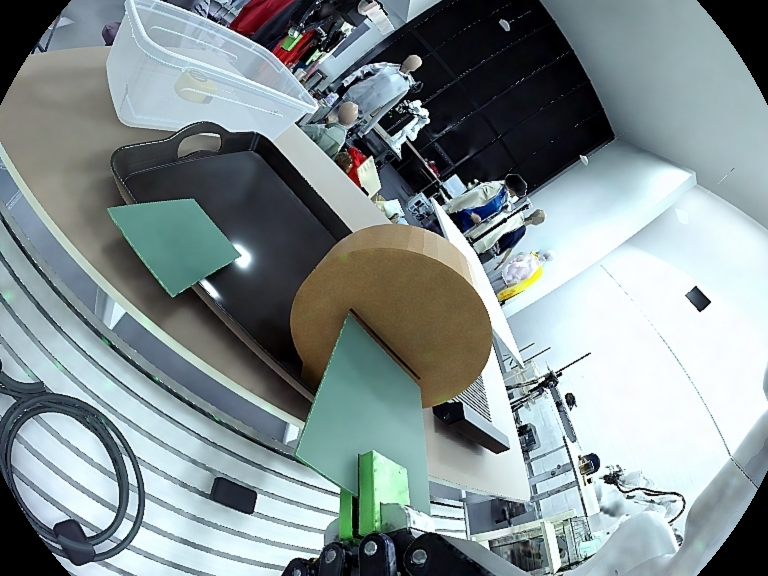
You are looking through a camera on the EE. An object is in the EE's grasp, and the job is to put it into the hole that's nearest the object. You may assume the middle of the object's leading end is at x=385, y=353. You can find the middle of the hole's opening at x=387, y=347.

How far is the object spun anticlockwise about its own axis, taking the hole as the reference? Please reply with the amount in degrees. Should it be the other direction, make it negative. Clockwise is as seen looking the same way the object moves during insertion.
+1

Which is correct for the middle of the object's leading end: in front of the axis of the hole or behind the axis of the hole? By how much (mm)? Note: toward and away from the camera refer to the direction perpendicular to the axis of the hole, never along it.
in front, 0.2 mm

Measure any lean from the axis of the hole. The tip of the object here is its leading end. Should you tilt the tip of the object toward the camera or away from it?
toward

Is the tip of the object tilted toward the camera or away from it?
away
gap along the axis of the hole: 8.0 mm
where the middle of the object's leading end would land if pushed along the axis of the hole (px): x=387, y=346
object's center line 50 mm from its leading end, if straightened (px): x=373, y=408
